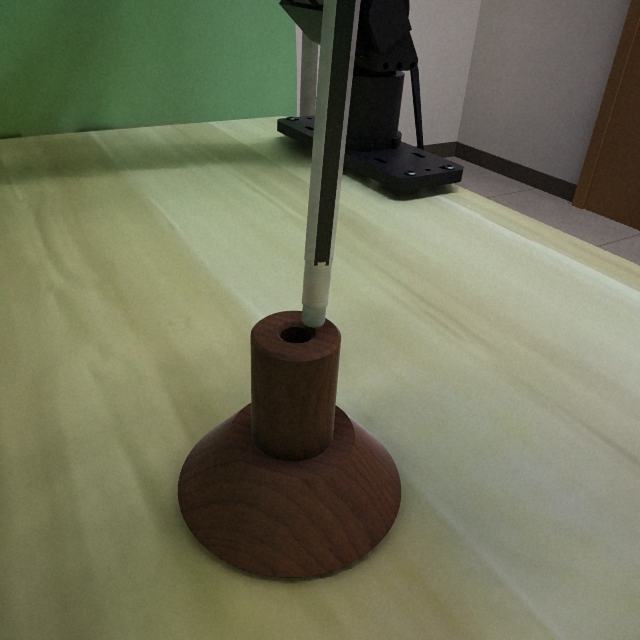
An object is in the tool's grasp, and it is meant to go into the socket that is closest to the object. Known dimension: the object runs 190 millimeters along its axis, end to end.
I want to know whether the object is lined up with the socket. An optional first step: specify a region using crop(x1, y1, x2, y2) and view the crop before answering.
crop(240, 230, 400, 390)
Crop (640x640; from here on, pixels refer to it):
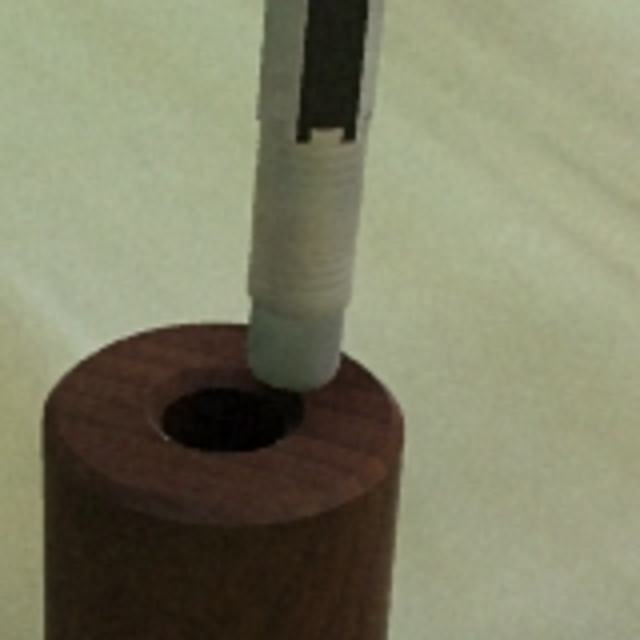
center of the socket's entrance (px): (224, 408)
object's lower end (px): (292, 371)
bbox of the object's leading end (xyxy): [245, 346, 338, 396]
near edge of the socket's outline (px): (222, 448)
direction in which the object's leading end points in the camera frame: [-0.08, 0.85, 0.53]
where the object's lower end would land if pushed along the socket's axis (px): (290, 402)
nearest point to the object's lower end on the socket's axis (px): (226, 376)
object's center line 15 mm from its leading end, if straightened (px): (302, 183)
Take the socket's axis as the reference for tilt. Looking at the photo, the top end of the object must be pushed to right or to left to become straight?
left
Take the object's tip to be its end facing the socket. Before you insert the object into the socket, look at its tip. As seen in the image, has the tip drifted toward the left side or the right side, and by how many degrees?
The left side, 2 degrees
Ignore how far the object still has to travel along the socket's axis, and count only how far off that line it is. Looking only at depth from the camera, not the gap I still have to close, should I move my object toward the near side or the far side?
Toward the near side.
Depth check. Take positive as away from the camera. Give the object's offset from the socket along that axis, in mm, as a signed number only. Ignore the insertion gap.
+1.1
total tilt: 2°
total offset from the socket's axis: 4.8 mm
